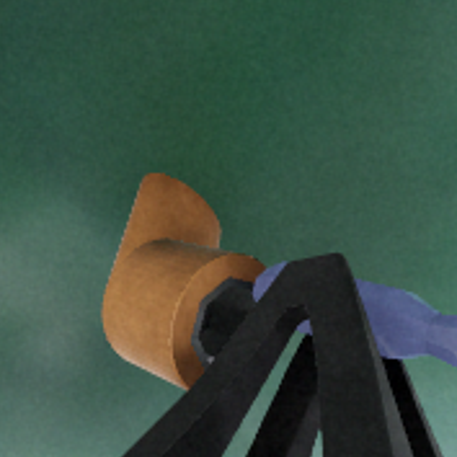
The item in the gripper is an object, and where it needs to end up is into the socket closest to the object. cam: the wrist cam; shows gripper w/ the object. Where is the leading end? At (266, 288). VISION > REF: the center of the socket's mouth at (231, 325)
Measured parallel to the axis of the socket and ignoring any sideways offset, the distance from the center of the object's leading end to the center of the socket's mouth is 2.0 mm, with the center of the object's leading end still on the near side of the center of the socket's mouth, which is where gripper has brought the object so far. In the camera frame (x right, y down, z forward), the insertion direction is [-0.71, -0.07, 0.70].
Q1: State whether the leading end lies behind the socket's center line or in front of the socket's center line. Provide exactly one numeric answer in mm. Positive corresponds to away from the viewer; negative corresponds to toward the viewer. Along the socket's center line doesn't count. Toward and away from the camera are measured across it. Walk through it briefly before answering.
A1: Leading end at (266, 288), socket at (231, 325)
Gap along the axis ≈ 2.0 mm
Pushed straight in, it lands at (261, 287)
Its miss has a component of 17.8 px away from the viewer
Scale that way ≈ 2.89 px/mm
Offset = 17.8 / 2.89 = 6.2 mm
Answer: 6.2

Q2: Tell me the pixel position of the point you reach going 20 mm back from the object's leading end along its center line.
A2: (328, 305)

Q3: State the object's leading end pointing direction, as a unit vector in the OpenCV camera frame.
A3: [-0.72, -0.07, 0.69]
